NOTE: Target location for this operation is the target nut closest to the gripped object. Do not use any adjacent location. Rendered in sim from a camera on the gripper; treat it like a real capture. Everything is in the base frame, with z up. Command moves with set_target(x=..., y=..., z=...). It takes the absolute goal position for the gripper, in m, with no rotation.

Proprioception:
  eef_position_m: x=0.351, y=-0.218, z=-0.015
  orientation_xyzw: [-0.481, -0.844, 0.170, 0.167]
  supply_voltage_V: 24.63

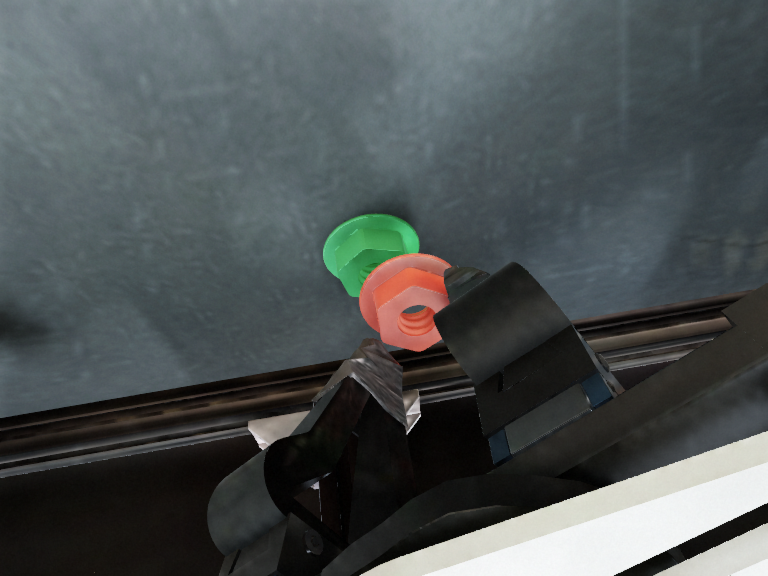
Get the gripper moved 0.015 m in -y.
set_target(x=0.351, y=-0.233, z=-0.015)
